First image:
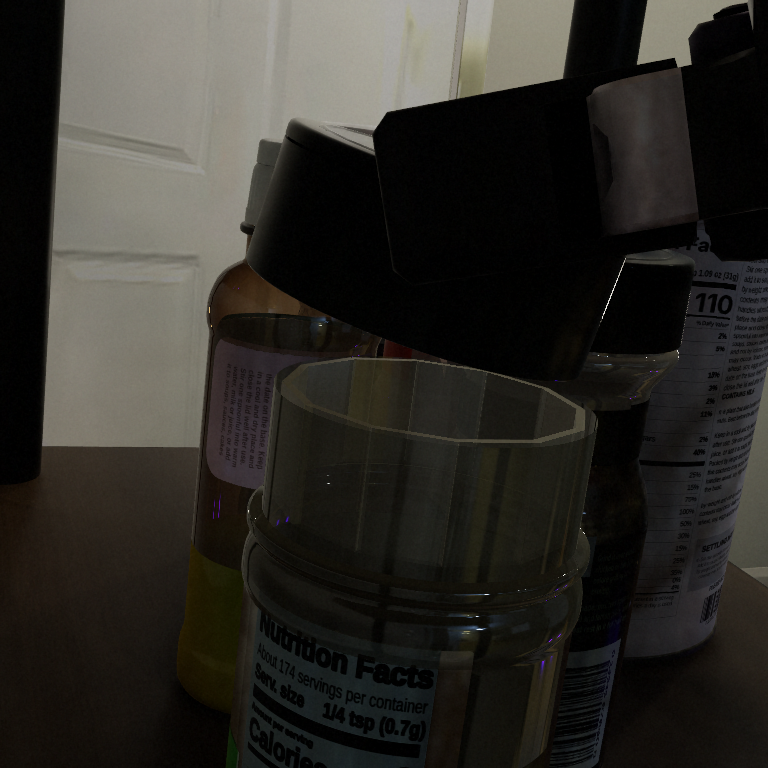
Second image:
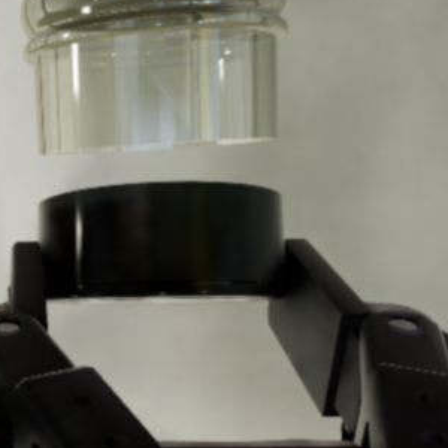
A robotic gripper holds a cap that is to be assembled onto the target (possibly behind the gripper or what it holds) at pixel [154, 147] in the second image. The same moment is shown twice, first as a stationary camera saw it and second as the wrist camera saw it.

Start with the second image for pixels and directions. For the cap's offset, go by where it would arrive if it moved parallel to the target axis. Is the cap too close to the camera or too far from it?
Too far
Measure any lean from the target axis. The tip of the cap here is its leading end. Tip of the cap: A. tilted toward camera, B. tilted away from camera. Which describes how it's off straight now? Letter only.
B
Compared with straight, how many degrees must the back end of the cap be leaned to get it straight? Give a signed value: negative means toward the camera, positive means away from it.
+12°
